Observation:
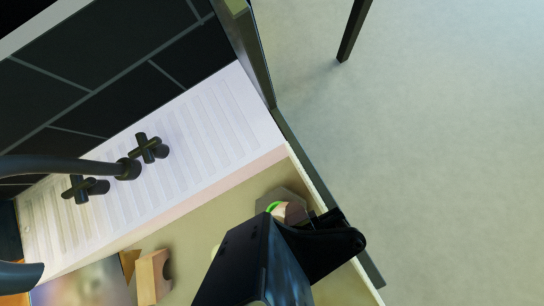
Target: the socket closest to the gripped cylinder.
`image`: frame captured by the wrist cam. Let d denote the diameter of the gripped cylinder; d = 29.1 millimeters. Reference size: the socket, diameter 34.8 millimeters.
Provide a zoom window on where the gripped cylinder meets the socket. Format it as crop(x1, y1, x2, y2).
crop(240, 170, 340, 270)
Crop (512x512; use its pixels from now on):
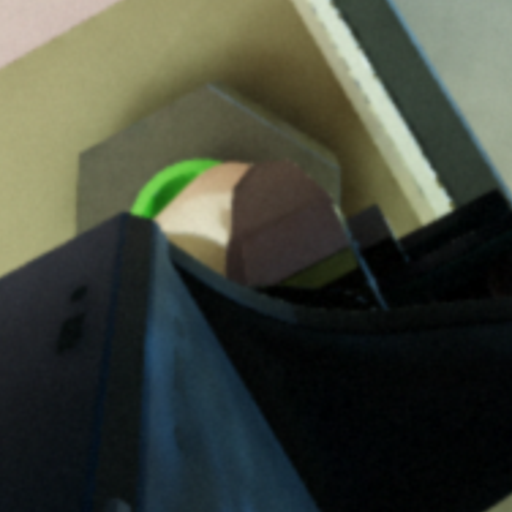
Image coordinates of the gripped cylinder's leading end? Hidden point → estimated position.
[235, 222]
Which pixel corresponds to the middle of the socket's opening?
[204, 240]
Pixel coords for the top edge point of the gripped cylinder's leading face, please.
[234, 162]
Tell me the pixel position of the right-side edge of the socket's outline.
[271, 243]
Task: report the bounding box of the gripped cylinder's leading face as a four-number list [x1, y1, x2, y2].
[179, 162, 292, 282]
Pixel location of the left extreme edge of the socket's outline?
[137, 238]
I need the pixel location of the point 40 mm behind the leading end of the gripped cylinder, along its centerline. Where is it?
[218, 258]
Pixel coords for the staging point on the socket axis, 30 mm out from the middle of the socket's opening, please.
[189, 272]
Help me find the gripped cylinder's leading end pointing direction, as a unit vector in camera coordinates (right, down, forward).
[0.18, 0.18, 0.97]
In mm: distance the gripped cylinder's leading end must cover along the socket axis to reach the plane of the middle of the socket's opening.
Can't tell exactly from nearly end-on: probably 0 to 17 mm. A look from the side would help.
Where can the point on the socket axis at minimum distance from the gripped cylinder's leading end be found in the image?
[202, 243]
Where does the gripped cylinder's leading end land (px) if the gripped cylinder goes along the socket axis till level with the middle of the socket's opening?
[236, 219]
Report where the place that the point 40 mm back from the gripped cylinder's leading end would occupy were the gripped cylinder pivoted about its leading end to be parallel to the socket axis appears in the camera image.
[222, 263]
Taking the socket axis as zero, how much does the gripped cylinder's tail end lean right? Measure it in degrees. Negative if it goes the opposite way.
-1
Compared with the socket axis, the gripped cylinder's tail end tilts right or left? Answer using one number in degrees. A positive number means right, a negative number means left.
-1
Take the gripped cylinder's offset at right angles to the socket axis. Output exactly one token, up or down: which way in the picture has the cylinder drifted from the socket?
up
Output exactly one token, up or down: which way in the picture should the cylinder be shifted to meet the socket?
down
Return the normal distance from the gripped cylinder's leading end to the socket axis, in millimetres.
10.1 mm
